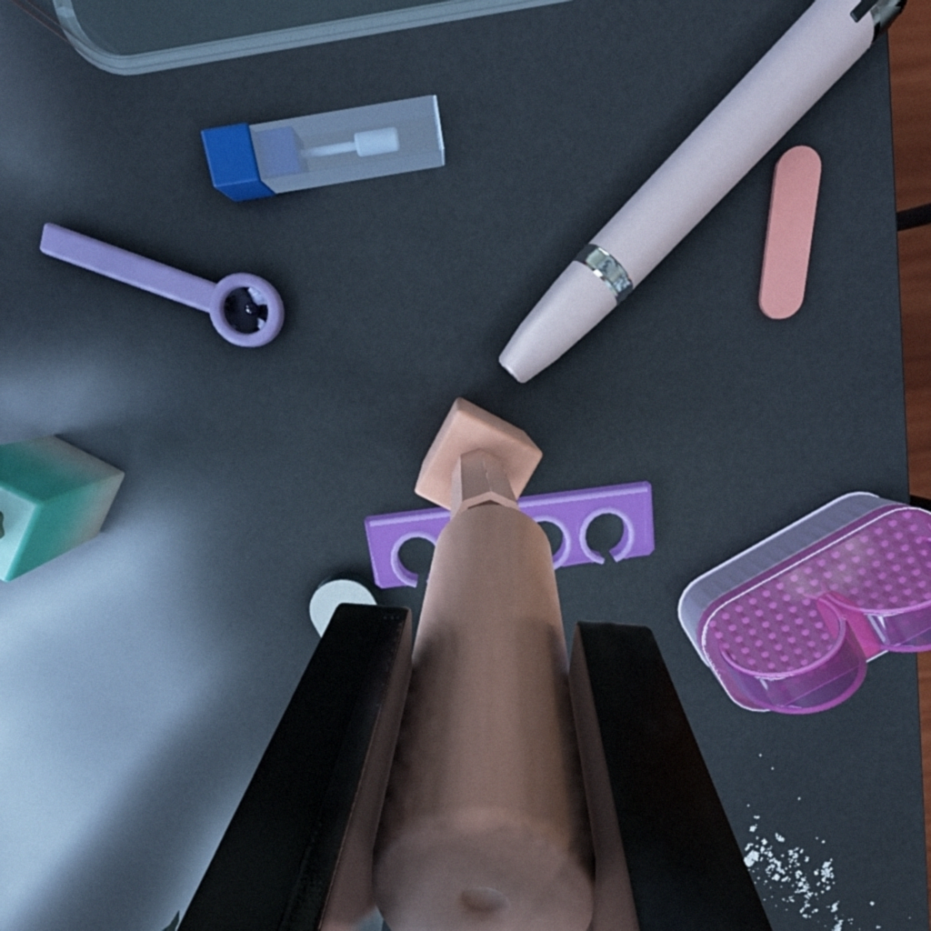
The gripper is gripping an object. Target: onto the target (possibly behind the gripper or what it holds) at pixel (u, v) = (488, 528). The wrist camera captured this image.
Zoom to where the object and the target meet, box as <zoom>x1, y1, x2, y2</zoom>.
<zoom>260, 400, 690, 830</zoom>
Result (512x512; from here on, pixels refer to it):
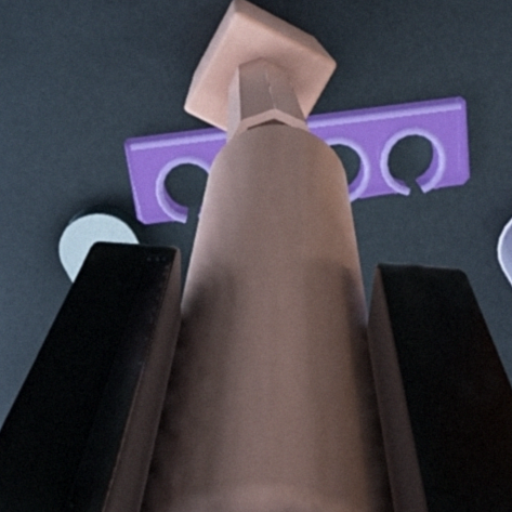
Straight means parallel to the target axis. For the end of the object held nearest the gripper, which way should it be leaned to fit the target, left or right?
right
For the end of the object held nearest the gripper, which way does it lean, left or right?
left
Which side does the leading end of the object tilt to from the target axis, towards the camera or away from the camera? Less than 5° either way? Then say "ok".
Towards
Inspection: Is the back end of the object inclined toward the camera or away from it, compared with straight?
The back end is inclined 7° away from the camera.
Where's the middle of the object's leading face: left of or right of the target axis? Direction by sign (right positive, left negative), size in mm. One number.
0
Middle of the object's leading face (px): (277, 187)
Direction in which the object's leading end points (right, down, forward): [0.06, -0.35, 0.93]
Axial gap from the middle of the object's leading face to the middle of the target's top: 14 mm
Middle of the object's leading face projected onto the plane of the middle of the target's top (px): (270, 153)
